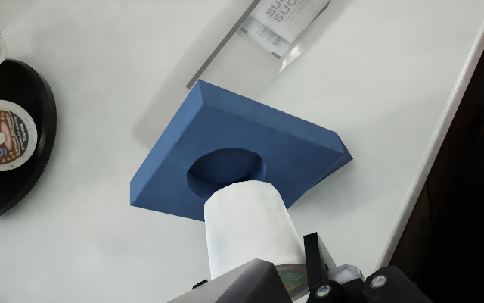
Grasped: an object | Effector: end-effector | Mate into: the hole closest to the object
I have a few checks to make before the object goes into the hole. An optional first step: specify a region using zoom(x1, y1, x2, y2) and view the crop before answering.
zoom(150, 120, 330, 300)
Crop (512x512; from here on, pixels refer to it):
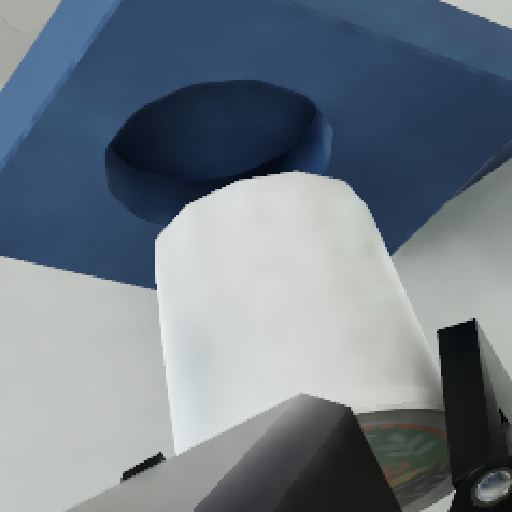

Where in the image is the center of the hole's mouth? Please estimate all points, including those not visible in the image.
(219, 159)

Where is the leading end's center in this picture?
(259, 233)

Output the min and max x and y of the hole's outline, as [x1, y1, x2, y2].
[105, 79, 331, 230]

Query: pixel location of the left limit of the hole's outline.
(105, 181)

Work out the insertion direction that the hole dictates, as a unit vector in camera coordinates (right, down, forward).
[-0.16, -0.73, 0.67]

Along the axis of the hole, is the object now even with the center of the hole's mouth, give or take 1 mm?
No

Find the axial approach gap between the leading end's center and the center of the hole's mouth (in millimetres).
12.7 mm

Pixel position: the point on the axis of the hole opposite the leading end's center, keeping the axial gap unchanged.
(230, 217)

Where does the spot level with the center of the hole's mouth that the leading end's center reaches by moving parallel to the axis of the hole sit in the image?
(248, 175)

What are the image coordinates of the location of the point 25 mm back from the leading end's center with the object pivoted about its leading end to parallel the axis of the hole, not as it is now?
(285, 361)

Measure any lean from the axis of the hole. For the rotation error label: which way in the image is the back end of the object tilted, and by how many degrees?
Right, 3°

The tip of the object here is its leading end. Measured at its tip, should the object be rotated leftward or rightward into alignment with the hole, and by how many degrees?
Rightward, 3°

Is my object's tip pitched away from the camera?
No.

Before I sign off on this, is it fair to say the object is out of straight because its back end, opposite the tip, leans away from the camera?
Yes

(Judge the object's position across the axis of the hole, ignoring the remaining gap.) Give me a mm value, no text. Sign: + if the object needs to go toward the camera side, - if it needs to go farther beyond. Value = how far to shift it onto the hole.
6.0

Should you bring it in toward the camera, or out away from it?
In toward the camera
